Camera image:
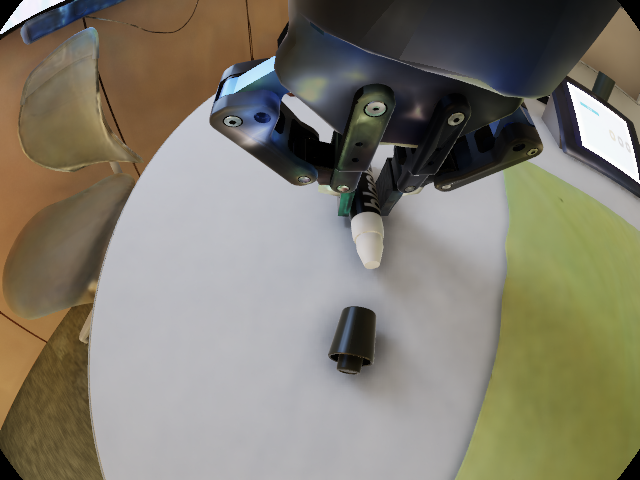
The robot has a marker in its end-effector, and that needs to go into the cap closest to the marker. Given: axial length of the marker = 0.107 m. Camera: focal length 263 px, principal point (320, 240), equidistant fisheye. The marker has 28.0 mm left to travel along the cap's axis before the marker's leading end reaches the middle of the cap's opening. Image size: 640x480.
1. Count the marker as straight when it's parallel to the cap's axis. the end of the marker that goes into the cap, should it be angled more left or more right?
left
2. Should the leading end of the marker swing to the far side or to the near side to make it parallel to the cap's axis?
Near side
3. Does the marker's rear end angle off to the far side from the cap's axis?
No
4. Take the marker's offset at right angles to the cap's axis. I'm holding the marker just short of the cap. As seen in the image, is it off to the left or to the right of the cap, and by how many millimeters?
To the right, 3 mm
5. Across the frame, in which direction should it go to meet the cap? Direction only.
left
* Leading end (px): (372, 265)
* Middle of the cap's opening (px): (359, 313)
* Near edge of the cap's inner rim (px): (360, 307)
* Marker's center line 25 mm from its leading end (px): (367, 226)
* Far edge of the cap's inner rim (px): (358, 319)
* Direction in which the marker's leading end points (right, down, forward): [0.00, 0.81, -0.58]
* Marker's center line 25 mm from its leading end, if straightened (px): (376, 229)
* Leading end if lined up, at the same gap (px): (367, 264)
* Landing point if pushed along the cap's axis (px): (364, 314)
